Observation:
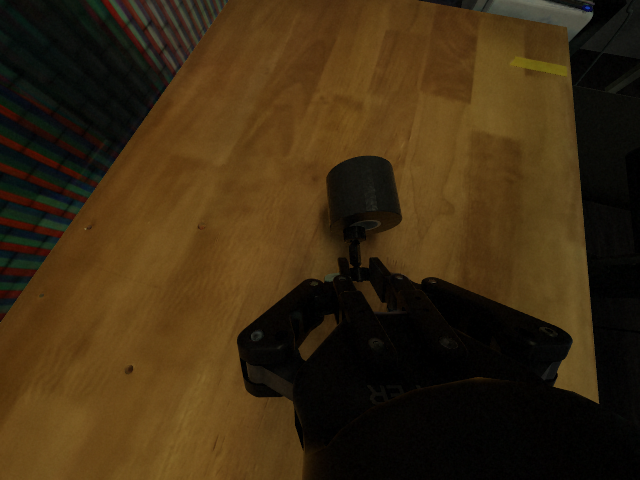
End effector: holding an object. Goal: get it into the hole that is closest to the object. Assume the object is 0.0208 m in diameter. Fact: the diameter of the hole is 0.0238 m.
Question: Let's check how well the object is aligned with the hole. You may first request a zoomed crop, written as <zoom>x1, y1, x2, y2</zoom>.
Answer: <zoom>310, 190, 410, 290</zoom>
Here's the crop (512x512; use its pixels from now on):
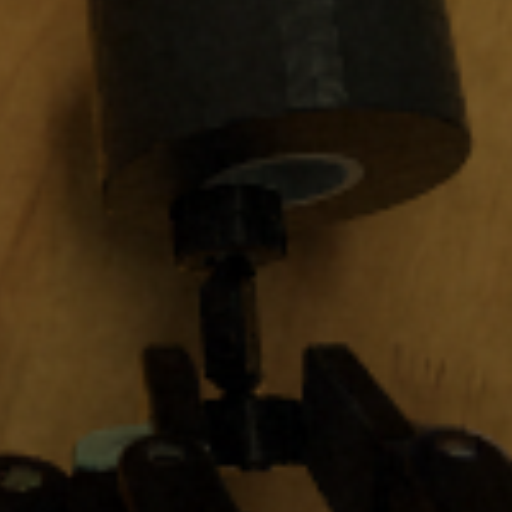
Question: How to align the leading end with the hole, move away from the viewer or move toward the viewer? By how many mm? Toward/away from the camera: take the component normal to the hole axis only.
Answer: Unclear from this view: somewhere between 3.0 mm toward and 9.0 mm away. A closer look or another angle would help.
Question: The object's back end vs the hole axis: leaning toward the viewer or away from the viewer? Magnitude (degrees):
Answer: toward, 1°
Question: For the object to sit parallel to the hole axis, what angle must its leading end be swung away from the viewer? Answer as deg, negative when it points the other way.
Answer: -1
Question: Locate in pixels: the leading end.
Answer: (224, 200)
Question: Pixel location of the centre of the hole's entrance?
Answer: (280, 184)
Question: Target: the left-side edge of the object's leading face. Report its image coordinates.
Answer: (168, 206)
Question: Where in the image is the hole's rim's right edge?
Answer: (348, 175)
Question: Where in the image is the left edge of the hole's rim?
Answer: (214, 192)
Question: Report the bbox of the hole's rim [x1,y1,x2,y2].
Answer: [214, 159, 348, 205]
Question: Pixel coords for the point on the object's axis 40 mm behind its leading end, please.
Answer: (242, 418)
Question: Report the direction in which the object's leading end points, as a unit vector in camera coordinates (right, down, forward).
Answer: [-0.03, -0.96, 0.28]
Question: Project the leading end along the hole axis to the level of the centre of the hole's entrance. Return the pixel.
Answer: (223, 194)
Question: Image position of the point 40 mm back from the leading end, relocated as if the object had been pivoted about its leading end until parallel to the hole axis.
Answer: (249, 418)
